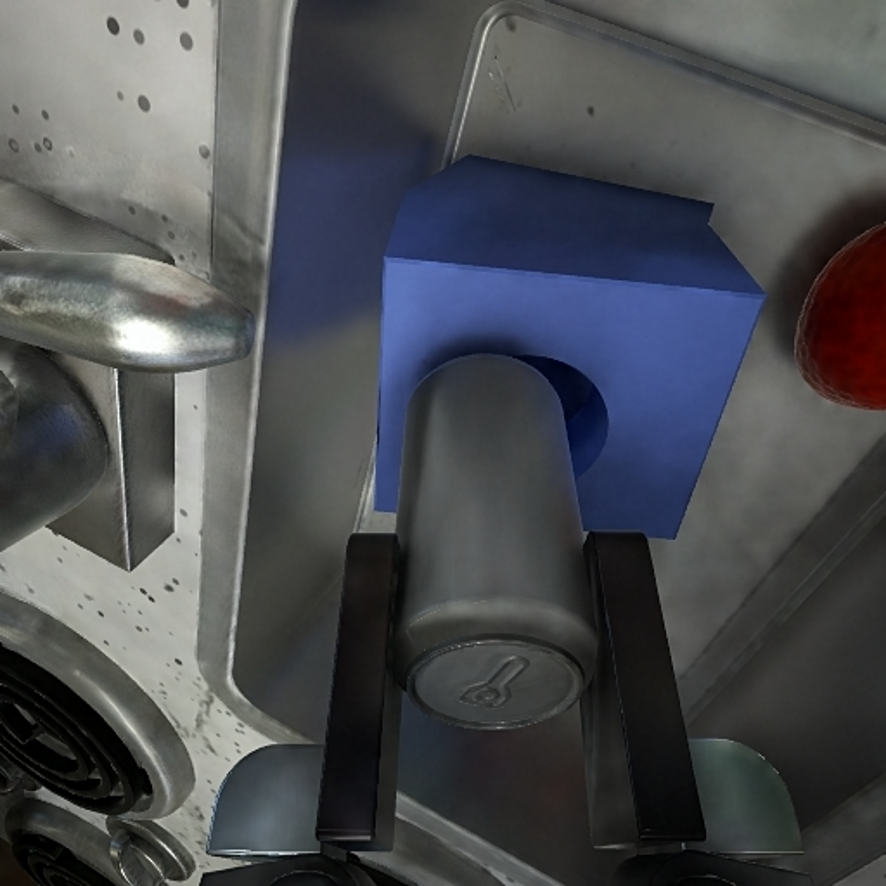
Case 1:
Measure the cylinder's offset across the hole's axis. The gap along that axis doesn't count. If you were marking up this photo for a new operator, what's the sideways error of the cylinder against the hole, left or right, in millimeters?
Left, 7.3 mm
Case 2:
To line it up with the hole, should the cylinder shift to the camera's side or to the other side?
the other side
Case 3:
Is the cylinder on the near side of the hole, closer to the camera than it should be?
Yes
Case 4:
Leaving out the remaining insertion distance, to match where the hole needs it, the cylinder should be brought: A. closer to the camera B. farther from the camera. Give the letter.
B
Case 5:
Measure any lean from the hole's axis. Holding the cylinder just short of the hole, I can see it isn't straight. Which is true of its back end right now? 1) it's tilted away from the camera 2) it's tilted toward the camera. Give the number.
1
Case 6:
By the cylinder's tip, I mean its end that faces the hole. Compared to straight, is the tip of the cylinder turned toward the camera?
Yes
